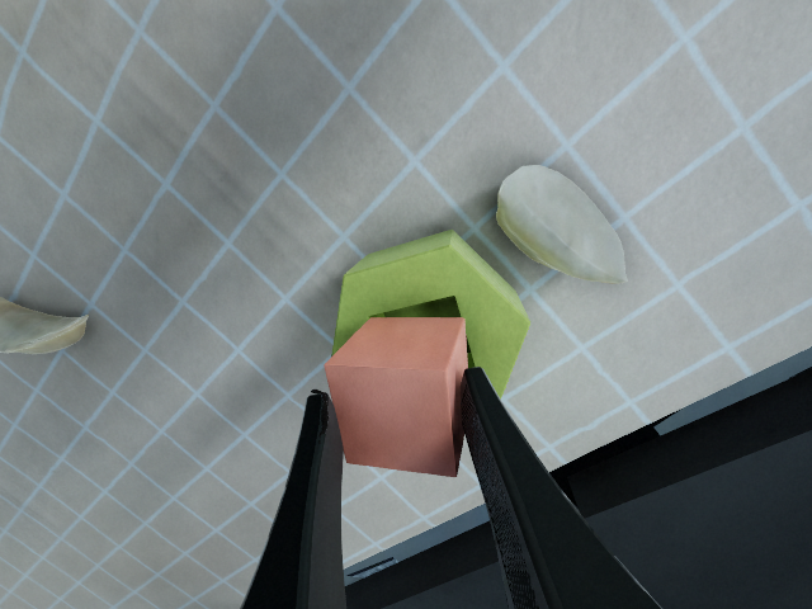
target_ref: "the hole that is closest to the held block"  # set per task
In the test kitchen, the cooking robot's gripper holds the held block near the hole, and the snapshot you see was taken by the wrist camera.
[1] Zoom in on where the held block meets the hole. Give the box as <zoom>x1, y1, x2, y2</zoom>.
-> <zoom>280, 220, 520, 460</zoom>
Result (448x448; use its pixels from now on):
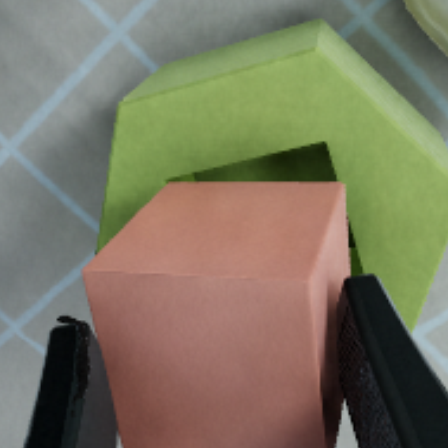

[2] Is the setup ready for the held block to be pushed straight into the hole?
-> Not yet. Swing the held block's tail end 8° right, pivoting on its leading end. Roll it 11° counterclockwise, as seen from its tail end. Then push it straight in.

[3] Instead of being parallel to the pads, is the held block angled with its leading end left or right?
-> Right
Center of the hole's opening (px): (266, 236)
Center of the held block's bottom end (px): (262, 262)
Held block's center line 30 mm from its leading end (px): (214, 357)
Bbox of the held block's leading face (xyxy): [167, 180, 356, 343]
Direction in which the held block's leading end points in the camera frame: [0.28, -0.35, 0.89]
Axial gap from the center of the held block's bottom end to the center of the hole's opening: 10 mm
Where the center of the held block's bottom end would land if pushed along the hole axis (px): (267, 237)
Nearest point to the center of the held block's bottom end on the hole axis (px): (260, 261)
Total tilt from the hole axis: 8°
